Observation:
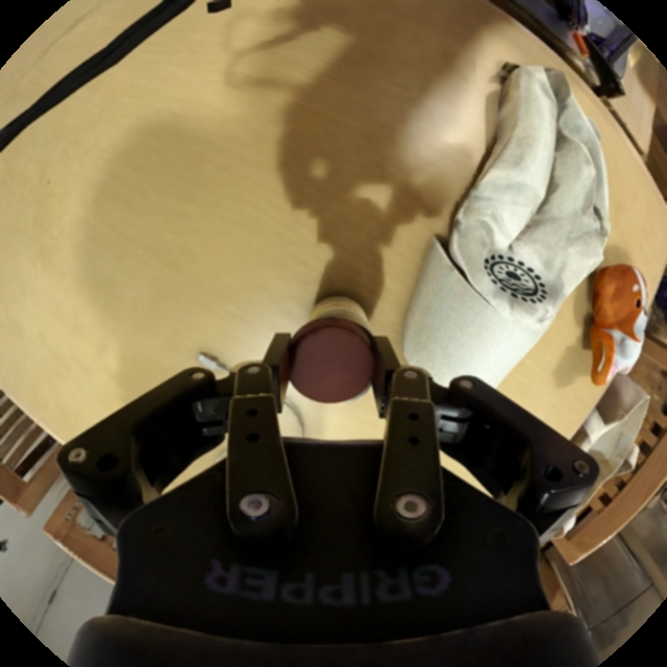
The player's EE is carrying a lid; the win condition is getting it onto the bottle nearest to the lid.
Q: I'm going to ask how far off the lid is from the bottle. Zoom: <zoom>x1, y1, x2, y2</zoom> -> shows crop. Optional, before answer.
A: <zoom>240, 260, 450, 470</zoom>
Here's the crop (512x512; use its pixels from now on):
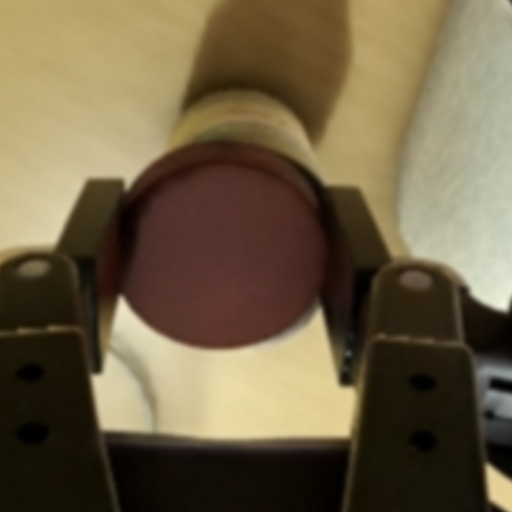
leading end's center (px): (219, 236)
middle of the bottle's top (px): (249, 283)
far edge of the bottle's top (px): (253, 350)
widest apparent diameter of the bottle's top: 158 px
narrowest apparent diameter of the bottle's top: 138 px
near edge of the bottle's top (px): (245, 209)
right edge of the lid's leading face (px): (322, 230)
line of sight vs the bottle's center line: 29 deg
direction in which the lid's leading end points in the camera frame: [-0.02, -0.41, 0.91]
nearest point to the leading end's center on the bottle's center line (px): (252, 305)
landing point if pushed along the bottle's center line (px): (219, 217)
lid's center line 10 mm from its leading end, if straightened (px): (220, 259)

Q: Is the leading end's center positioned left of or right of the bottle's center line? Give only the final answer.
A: left

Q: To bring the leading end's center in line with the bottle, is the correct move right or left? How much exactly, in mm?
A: right, 6 mm

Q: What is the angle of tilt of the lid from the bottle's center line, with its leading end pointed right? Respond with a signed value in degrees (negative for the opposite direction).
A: 0

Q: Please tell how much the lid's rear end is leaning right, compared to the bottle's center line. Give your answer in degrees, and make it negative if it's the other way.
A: 0

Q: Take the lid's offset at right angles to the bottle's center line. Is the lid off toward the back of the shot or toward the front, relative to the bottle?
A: Toward the front

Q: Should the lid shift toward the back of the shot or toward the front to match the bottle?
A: Toward the back

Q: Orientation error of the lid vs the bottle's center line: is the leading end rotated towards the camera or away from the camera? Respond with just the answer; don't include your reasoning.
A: towards
